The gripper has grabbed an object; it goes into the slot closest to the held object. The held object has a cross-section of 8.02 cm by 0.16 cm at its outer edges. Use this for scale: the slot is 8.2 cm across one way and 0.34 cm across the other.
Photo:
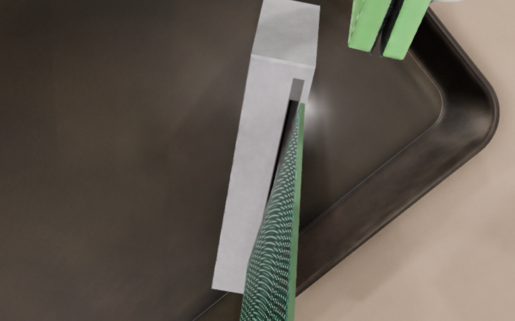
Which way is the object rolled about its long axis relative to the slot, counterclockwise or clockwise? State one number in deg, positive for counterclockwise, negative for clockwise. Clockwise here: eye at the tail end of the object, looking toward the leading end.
-5

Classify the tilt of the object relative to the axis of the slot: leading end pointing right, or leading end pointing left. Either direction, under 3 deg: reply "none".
none

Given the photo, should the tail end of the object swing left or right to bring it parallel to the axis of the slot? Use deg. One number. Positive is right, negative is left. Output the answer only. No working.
-1

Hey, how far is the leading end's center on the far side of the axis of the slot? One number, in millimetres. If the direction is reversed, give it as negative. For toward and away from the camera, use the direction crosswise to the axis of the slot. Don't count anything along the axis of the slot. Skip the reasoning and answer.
-15

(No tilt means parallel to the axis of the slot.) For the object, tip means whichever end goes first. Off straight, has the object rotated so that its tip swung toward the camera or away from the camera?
Away from the camera

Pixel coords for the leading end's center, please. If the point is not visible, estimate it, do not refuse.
x=273, y=190

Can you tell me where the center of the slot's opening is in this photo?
x=276, y=179

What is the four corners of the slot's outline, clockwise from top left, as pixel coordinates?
x=289, y=99, x=298, y=101, x=264, y=246, x=257, y=245

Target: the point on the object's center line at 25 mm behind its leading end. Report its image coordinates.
x=268, y=238

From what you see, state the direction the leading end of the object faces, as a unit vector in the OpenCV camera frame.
[0.04, -0.54, 0.84]

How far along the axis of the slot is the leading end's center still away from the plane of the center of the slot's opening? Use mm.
22 mm

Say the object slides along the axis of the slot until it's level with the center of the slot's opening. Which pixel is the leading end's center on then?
x=278, y=152

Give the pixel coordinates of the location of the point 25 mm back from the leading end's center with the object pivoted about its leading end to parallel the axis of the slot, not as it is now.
x=267, y=241

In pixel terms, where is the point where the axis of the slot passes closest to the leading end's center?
x=271, y=218

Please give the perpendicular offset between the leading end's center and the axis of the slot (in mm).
15
